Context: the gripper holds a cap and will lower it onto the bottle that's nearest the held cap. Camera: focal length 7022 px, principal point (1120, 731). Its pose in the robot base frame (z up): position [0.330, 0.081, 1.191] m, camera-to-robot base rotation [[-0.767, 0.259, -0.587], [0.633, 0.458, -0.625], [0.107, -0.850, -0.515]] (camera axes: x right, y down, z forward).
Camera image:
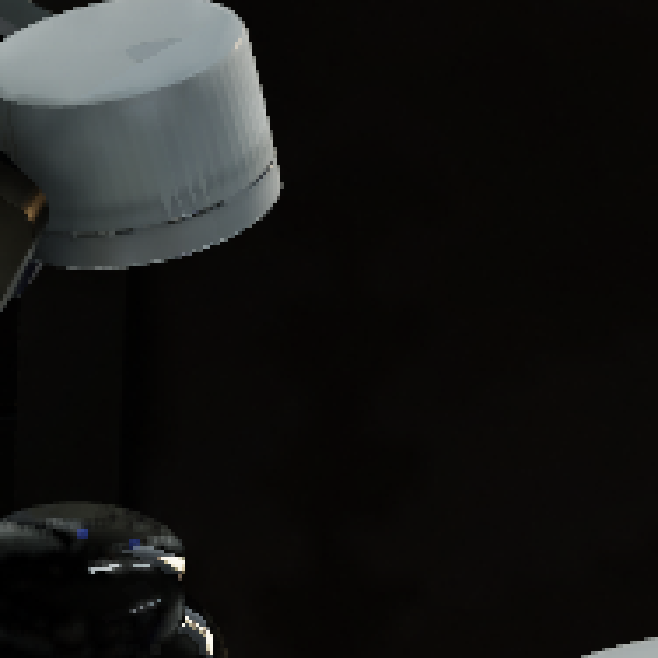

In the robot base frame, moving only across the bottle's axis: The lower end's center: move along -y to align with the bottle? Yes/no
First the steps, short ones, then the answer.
Move right ≈ -3.9 mm, along [-0.83, 0.55, 0.00]
Move farther from the camera ≈ -8.4 mm, along [-0.55, -0.83, 0.00]
y: -3.9 × 0.55 + -8.4 × -0.83 = 4.8 mm
Answer: no
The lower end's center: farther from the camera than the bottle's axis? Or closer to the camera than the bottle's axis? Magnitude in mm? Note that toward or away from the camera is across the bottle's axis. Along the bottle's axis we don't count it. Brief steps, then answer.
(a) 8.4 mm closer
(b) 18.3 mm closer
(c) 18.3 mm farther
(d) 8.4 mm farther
Lower end at (145, 210), bottle at (82, 552)
Gap along the axis ≈ 26.1 mm
Pushed straight on, it lands at (133, 501)
Its miss has a component of 53.2 px farther from the camera
Scale that way ≈ 6.32 px/mm
Offset = 53.2 / 6.32 = 8.4 mm
Answer: d
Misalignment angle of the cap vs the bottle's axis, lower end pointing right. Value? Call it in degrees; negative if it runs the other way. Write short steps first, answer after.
Lower end at (145, 210)
10 mm back along its center line: (119, 93)
If it were straight, that would be at (149, 95)
The difference has a component of 30.5 px left
At about 13.1 px/mm, that's 30.5 / 13.1 = 2.3 mm
Its rear end leans asin(2.3 / 10) = 13° that way, so its lower end points right
Answer: 13
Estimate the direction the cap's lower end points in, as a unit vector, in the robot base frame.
[-0.15, 0.19, -0.97]
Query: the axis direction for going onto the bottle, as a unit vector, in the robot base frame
[0.00, 0.00, -1.00]
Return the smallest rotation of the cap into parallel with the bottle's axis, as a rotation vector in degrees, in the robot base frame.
[-11, -9, 0]
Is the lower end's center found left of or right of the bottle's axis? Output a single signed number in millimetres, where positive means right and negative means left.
3.9
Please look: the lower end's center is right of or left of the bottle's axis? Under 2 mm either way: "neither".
right
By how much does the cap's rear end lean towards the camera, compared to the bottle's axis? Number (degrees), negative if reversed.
-4
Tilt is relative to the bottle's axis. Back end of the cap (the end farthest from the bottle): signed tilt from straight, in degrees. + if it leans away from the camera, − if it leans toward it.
4°
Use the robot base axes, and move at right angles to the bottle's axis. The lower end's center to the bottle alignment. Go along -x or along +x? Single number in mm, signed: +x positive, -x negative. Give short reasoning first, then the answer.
Move right ≈ -3.9 mm, along [-0.83, 0.55, 0.00]
Move farther from the camera ≈ -8.4 mm, along [-0.55, -0.83, 0.00]
x: -3.9 × -0.83 + -8.4 × -0.55 = 7.9 mm
Answer: 7.9
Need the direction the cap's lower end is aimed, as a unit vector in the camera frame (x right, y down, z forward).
[0.13, 0.87, 0.47]
